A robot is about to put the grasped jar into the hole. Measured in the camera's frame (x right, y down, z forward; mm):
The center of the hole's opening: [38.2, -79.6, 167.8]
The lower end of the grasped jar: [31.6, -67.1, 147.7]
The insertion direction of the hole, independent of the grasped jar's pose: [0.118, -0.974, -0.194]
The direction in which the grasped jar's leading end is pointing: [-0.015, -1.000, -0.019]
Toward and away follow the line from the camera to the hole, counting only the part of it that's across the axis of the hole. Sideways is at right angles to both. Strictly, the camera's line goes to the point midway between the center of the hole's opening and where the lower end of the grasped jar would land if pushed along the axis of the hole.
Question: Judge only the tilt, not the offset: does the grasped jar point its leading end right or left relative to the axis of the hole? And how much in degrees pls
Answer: Left, 9°
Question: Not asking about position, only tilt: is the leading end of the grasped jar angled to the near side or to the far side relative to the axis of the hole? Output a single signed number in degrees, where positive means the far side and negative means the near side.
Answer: 9
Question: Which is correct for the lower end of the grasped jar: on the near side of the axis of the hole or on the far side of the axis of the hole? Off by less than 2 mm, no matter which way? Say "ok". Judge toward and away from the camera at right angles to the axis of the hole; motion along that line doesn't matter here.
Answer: Near side
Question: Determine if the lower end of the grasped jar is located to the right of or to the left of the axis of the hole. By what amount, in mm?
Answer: Left, 1.7 mm
